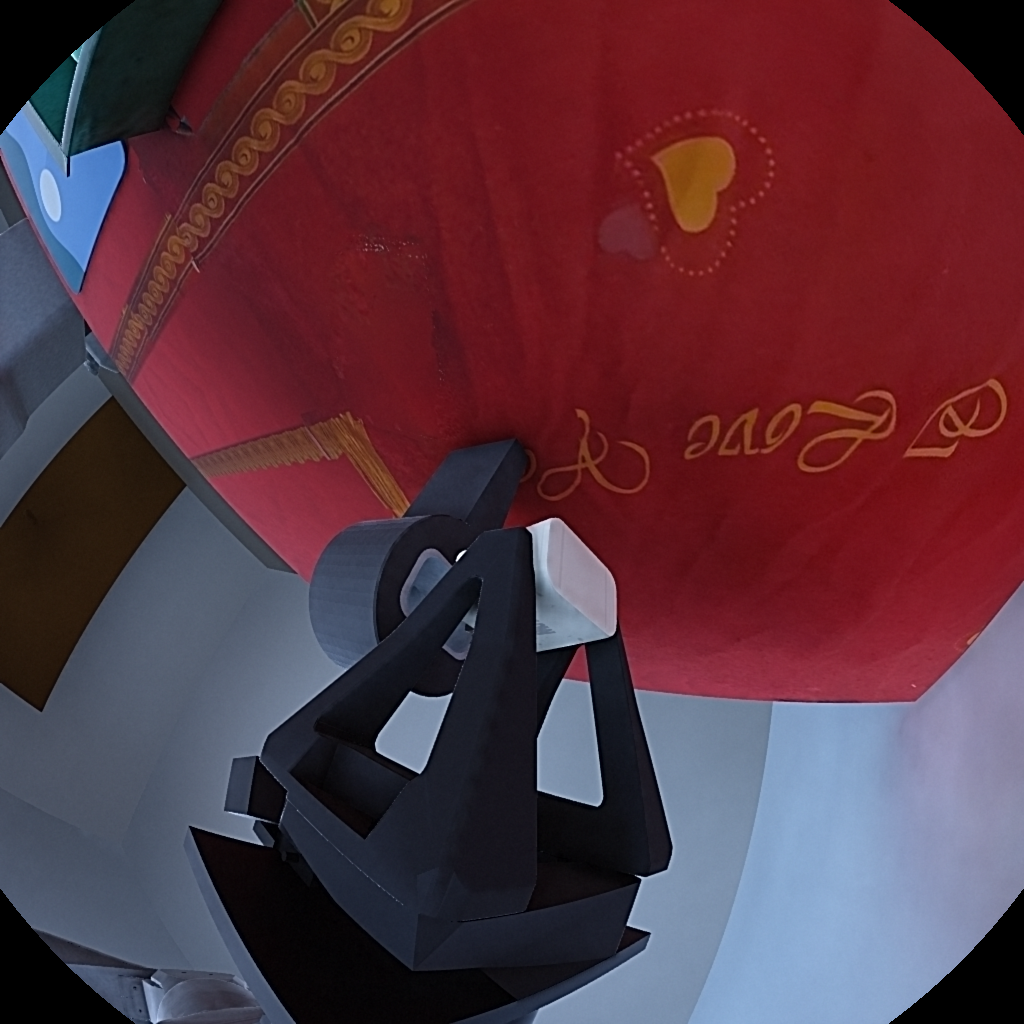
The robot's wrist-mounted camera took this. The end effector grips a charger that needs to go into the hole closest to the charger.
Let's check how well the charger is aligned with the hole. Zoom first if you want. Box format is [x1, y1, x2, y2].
[260, 410, 610, 760]
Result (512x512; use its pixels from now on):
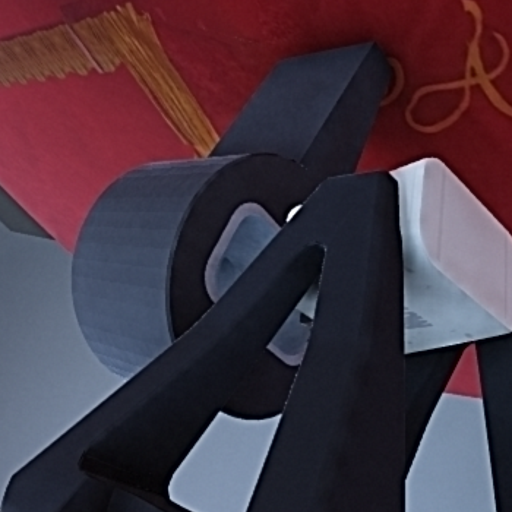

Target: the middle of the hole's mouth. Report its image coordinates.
(274,288)

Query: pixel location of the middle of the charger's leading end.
(283,300)

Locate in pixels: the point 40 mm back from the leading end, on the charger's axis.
(448,256)

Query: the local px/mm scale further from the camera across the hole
2.9

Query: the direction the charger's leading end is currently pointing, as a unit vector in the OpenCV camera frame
[-0.79, 0.32, 0.52]

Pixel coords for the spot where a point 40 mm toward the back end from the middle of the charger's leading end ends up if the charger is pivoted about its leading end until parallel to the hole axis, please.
(457,315)

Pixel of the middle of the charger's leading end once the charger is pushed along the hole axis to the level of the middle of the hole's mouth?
(246,295)

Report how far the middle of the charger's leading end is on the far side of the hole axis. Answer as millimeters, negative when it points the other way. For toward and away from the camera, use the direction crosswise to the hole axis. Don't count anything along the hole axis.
-9

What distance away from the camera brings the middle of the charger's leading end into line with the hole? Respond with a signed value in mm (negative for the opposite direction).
9

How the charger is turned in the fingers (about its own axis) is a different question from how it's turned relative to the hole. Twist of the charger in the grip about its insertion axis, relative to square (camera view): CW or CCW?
CW

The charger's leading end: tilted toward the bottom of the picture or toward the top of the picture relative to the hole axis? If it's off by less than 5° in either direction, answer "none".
down

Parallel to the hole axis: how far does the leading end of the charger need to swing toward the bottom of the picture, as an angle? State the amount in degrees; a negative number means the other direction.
-15

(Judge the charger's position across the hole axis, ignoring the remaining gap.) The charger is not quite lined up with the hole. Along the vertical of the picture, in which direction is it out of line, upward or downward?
Downward

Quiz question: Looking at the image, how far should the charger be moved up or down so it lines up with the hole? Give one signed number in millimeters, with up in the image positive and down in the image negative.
+2 mm

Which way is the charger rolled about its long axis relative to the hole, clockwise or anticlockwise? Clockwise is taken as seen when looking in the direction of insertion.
anticlockwise

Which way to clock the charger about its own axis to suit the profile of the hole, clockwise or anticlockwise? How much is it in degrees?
clockwise, 5°
